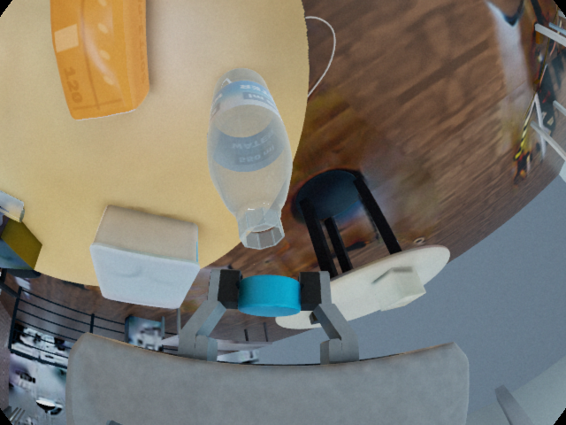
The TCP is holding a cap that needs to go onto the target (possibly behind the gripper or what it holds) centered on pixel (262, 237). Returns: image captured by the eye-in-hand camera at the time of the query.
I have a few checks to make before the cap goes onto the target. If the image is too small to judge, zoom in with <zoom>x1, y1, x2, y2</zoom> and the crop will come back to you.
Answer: <zoom>200, 200, 340, 340</zoom>
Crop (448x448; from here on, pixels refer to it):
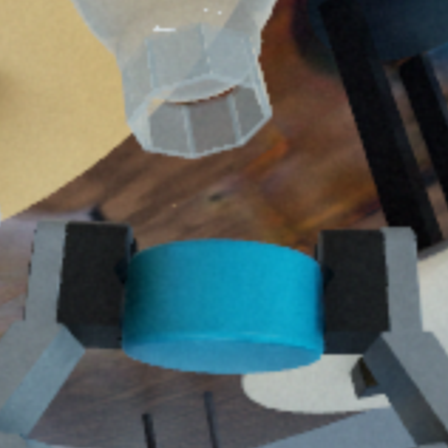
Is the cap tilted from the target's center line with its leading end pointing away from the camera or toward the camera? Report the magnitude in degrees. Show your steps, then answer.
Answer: Leading end at [224, 267]
10 mm back along its center line: [223, 328]
If it were straight, that would be at [236, 325]
The difference has a component of 1.8 px away from the camera
At about 1.98 px/mm, that's 1.8 / 1.98 = 0.9 mm
Its tail end leans asin(0.9 / 10) = 5° that way, so its leading end points toward the camera
Final answer: 5° toward
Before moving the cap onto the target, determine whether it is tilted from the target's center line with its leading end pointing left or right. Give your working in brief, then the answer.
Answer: Leading end at [224, 267]
10 mm back along its center line: [223, 328]
If it were straight, that would be at [236, 325]
The difference has a component of 13.4 px left
At about 6.48 px/mm, that's 13.4 / 6.48 = 2.1 mm
Its tail end leans asin(2.1 / 10) = 12° that way, so its leading end points right
Final answer: right
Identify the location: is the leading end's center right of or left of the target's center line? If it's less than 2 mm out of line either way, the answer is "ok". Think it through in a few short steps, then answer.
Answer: Leading end at [224, 267], target at [200, 119]
Gap along the axis ≈ 26.3 mm
Pushed straight on, it lands at [199, 132]
Its miss has a component of 2.9 px left
Scale that way ≈ 5.7 px/mm
Offset = 2.9 / 5.7 = 0.5 mm
Final answer: ok
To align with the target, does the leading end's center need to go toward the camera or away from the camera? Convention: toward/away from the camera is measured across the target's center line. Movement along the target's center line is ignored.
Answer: toward
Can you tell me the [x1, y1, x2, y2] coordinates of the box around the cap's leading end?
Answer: [127, 235, 322, 293]
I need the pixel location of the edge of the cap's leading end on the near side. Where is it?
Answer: [216, 235]
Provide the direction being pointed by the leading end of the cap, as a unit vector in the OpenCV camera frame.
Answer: [0.01, -0.83, 0.56]
